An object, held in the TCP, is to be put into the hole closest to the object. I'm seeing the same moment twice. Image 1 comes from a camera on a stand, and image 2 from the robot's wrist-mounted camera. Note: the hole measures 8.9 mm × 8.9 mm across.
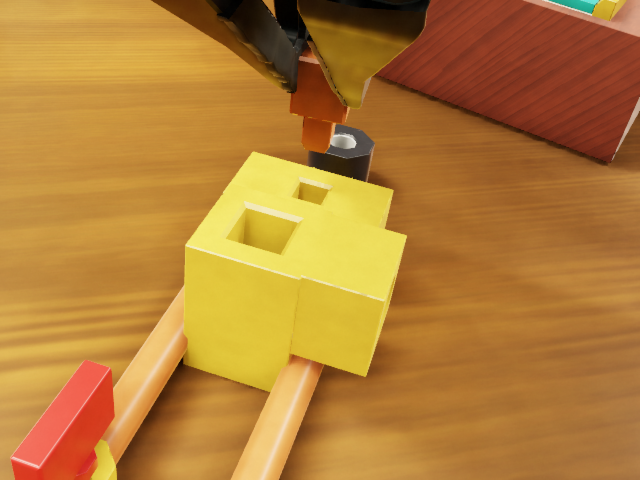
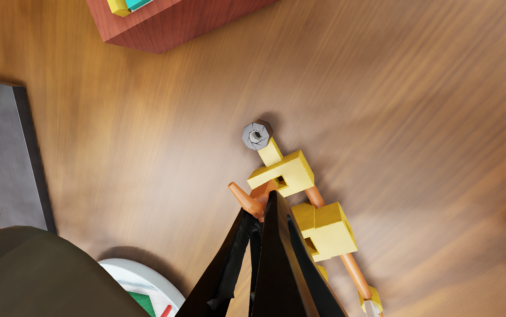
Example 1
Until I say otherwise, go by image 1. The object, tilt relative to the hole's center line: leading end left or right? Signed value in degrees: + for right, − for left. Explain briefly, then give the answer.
Leading end at x=316, y=146
20 mm back along its center line: x=324, y=83
If it were straight, that would be at x=325, y=82
The difference has a component of 0.7 px left
At about 3.79 px/mm, that's 0.7 / 3.79 = 0.2 mm
Its back end leans asin(0.2 / 20) = 1° that way, so its leading end points right
Answer: 1
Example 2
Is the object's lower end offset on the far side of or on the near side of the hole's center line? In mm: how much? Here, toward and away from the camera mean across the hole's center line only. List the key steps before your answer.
Image 1: leading end at x=316, y=146, hole at x=310, y=190
Image 2: leading end at x=271, y=184, hole at x=278, y=183
Let g be the gap along the axis, d the offset away from image 1's camera, and s the offset to the right in image 1
s ≈ -0.2 mm
In image 1 it looks 12.5 mm out along the axis: 0.82 g + 0.57 d = 12.5
In image 2 it looks -4.8 mm across the axis (right is positive): -0.85 d + 0.53 s = -4.8
Solving: g = 11.4 mm, d = 5.5 mm
Answer: Far side, 5.5 mm
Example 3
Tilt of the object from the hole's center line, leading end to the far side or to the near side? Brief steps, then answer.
If it were straight, the object would be seen about 59° from end-on
It's seen about 56° from end-on
Its back end leans 59 - 56 = 3° to the near side, so its leading end points to the far side
Answer: Far side
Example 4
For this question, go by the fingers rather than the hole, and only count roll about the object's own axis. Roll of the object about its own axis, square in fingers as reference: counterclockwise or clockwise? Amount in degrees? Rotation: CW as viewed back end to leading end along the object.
Counterclockwise, 7 degrees
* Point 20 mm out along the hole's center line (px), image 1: x=319, y=129
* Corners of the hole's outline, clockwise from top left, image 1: x=299, y=177, x=331, y=186, x=322, y=204, x=289, y=195
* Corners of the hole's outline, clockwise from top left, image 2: x=270, y=180, x=281, y=175, x=287, y=186, x=276, y=190
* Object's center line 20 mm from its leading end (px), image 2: x=265, y=199
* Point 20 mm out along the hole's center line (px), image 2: x=274, y=196
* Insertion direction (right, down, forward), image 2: [0.27, -0.31, 0.91]
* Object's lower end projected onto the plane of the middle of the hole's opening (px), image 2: x=273, y=177
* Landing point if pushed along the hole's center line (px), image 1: x=311, y=180
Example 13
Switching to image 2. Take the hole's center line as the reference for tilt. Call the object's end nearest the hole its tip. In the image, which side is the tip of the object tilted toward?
Left
